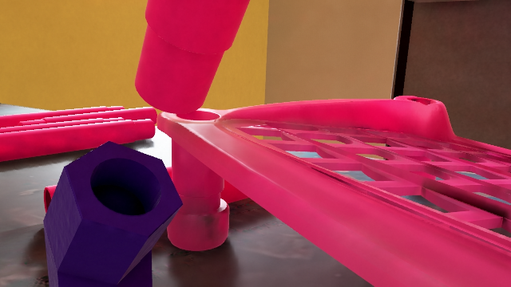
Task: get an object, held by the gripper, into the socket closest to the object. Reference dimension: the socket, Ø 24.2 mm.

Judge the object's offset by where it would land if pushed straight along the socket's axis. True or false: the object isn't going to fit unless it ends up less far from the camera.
True
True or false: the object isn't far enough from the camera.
False
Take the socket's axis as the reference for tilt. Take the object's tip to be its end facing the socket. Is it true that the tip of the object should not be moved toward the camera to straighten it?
No
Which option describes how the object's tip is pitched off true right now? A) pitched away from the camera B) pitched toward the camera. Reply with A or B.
A
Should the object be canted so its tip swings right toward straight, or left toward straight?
Left
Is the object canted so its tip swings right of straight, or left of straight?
Right
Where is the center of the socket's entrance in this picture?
(127, 185)
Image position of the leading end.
(170, 91)
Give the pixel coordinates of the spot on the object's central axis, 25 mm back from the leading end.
(191, 24)
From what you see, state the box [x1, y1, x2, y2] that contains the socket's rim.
[90, 158, 161, 215]
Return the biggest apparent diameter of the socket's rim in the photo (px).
73 px
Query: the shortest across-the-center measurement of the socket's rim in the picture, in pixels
54 px
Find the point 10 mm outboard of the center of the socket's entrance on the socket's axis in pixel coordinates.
(137, 167)
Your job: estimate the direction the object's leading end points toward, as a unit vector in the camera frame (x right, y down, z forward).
[-0.37, 0.68, 0.64]
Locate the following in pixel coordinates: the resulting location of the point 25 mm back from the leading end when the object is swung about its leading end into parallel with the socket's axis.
(203, 27)
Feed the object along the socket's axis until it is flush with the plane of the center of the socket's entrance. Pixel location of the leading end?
(135, 156)
